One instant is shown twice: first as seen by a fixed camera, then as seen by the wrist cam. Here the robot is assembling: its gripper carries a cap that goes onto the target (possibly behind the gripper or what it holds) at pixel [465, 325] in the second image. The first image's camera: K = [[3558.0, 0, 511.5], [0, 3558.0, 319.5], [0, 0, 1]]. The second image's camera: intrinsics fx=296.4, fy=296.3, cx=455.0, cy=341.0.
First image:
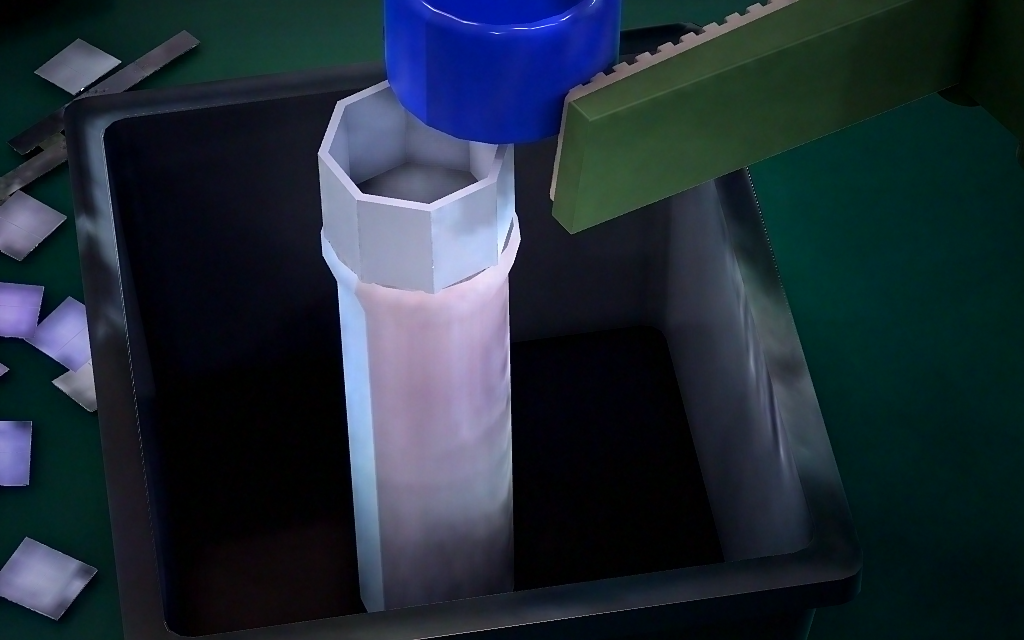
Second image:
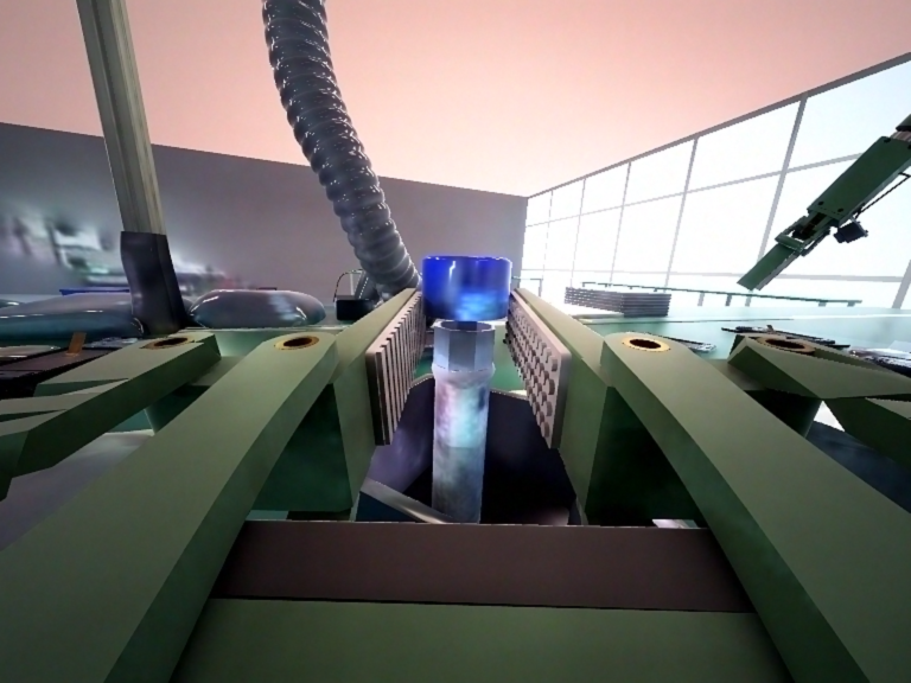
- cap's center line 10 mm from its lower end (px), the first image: [502, 11]
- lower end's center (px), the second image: [464, 313]
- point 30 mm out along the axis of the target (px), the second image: [468, 257]
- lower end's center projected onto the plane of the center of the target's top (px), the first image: [502, 99]

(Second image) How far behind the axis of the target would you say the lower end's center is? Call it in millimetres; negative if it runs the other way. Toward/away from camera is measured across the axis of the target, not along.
-15.2
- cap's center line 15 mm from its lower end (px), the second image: [466, 274]
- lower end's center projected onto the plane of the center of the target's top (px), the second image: [463, 332]

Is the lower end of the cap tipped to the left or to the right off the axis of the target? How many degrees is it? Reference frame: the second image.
right, 0.8°
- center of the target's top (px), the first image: [416, 140]

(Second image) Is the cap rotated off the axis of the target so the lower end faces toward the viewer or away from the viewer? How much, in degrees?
away, 1.2°
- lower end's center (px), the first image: [501, 61]

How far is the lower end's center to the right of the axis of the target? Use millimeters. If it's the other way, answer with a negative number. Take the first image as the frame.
13.0

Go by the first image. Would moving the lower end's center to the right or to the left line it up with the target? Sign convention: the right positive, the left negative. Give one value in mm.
-13.0
